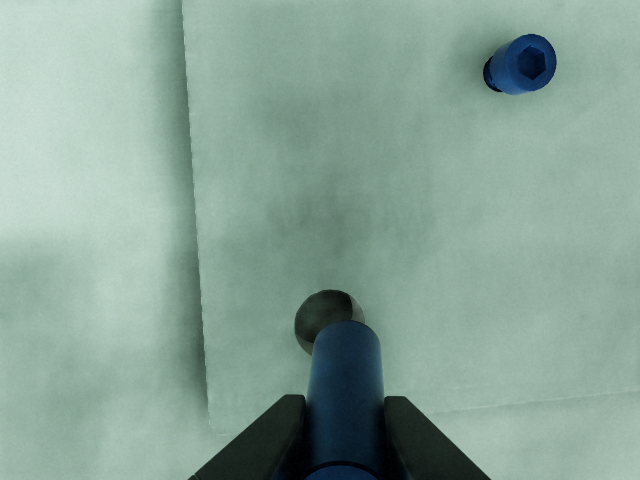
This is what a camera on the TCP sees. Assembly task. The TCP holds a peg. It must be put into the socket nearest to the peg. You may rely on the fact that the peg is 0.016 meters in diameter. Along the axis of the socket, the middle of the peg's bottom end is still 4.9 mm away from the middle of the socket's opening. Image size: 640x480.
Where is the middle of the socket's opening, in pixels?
[329, 324]
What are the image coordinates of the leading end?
[347, 349]
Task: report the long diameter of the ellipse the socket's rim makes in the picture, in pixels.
71
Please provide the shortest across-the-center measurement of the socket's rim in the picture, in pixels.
67
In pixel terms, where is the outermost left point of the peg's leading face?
[313, 347]
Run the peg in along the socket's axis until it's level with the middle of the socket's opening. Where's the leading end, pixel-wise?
[342, 343]
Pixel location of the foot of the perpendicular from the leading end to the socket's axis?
[333, 330]
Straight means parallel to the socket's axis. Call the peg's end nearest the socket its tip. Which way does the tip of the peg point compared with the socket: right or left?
Right
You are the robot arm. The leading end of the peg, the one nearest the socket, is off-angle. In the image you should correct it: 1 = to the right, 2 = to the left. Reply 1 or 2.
2
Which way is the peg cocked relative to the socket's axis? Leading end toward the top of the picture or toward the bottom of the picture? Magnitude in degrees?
13 deg up
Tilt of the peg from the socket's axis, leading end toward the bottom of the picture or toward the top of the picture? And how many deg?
13 deg up
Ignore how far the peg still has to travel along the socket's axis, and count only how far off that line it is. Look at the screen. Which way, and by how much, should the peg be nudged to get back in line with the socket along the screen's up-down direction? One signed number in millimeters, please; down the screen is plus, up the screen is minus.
-4.8 mm
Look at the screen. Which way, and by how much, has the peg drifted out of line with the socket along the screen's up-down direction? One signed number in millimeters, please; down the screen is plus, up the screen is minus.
+4.8 mm
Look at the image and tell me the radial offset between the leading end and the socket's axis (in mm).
5.8
